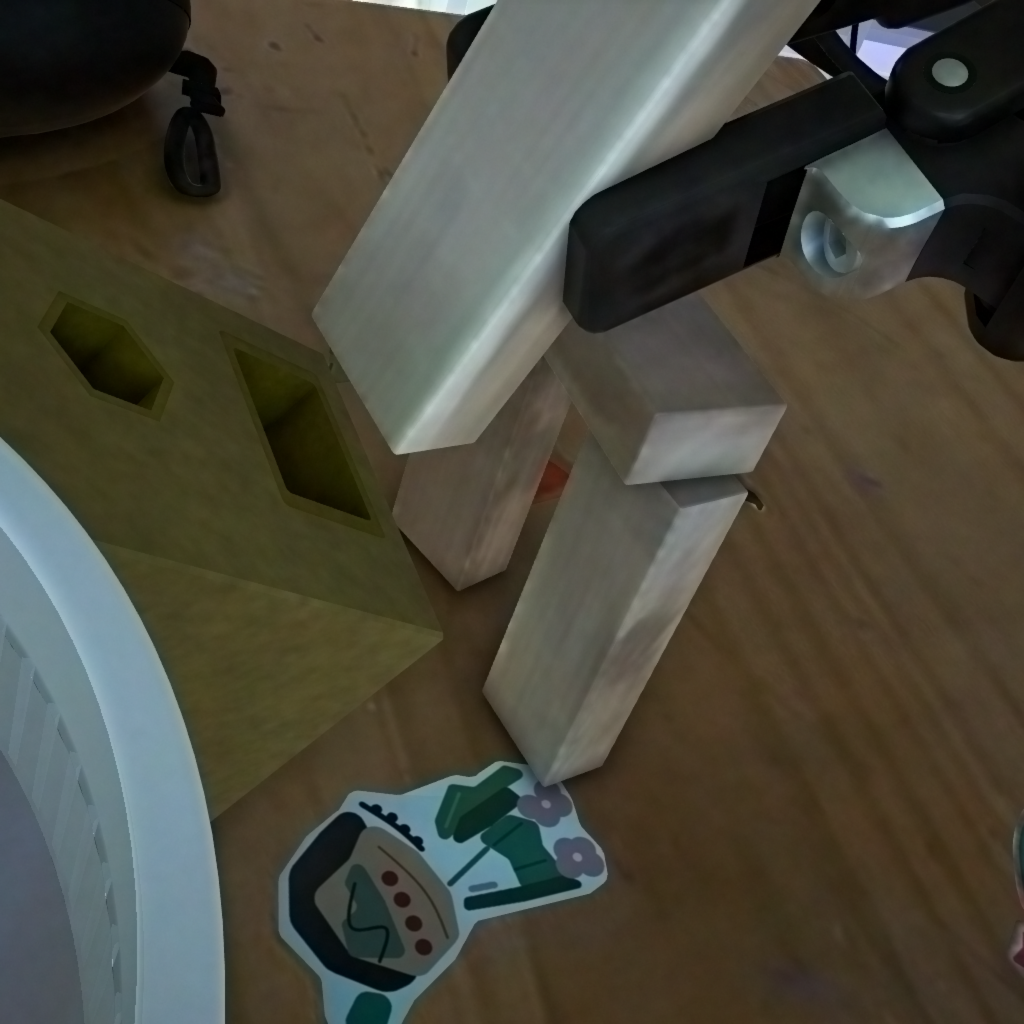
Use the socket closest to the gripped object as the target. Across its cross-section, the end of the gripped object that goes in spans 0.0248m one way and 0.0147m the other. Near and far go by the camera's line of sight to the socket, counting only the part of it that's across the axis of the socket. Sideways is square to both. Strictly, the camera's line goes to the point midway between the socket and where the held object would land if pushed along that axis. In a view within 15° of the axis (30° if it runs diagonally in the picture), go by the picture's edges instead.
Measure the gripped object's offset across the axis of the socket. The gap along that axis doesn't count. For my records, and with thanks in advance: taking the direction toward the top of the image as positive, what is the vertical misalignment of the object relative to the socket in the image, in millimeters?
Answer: -2.8 mm
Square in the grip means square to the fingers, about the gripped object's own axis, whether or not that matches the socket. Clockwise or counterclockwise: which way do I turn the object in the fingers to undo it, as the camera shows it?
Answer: clockwise
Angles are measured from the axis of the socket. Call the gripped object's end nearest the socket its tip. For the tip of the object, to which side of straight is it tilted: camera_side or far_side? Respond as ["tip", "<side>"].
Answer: ["tip", "far_side"]
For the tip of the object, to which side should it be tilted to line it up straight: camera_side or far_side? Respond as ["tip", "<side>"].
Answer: ["tip", "camera_side"]
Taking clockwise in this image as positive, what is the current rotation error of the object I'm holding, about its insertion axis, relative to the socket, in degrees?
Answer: -12°
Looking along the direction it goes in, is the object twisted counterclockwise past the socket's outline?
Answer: Yes.
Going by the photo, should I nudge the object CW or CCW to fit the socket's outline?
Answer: Nudge it 12° CW.
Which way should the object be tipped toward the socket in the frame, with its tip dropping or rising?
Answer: rising
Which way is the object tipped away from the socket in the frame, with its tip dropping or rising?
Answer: dropping
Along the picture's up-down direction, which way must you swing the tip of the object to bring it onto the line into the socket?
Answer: Upward
